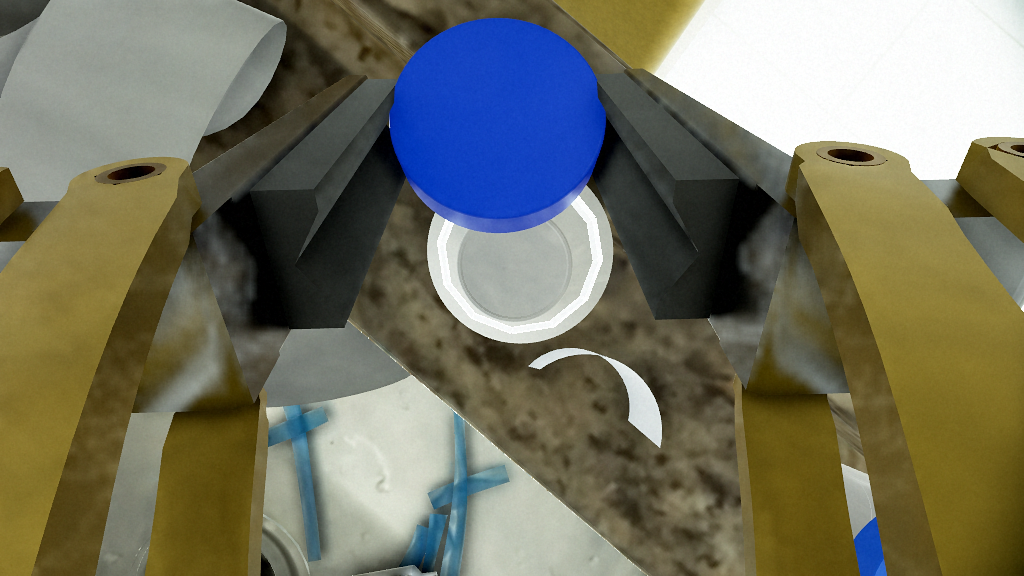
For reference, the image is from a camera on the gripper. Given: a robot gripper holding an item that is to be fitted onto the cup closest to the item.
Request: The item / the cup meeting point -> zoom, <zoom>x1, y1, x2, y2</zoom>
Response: <zoom>220, 0, 710, 490</zoom>
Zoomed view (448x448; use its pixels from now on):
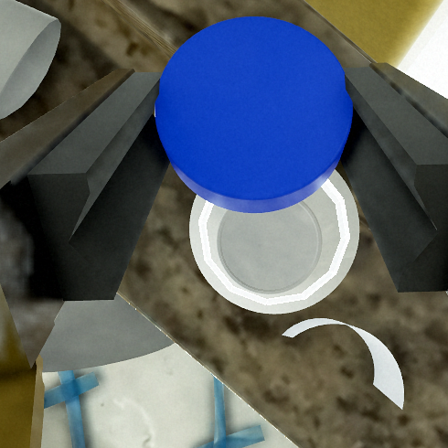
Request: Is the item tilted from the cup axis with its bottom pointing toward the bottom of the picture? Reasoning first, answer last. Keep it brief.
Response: Bottom at [254, 124]
10 mm back along its center line: [253, 104]
If it were straight, that would be at [254, 111]
The difference has a component of 7.1 px toward the top of the picture
At about 4.36 px/mm, that's 7.1 / 4.36 = 1.6 mm
Its top leans asin(1.6 / 10) = 9° that way, so its bottom points toward the bottom of the picture
Final answer: Yes
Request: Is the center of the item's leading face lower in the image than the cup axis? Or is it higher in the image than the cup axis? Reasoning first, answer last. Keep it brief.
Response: Bottom at [254, 124], cup at [274, 229]
Gap along the axis ≈ 6.5 mm
Pushed straight on, it lands at [254, 131]
Its miss has a component of 97.3 px toward the top of the picture
Scale that way ≈ 3.82 px/mm
Offset = 97.3 / 3.82 = 25.5 mm
Final answer: Higher
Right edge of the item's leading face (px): [346, 124]
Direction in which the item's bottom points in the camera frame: [-0.01, 0.18, 0.98]
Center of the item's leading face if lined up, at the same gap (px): [275, 227]
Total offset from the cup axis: 26.0 mm
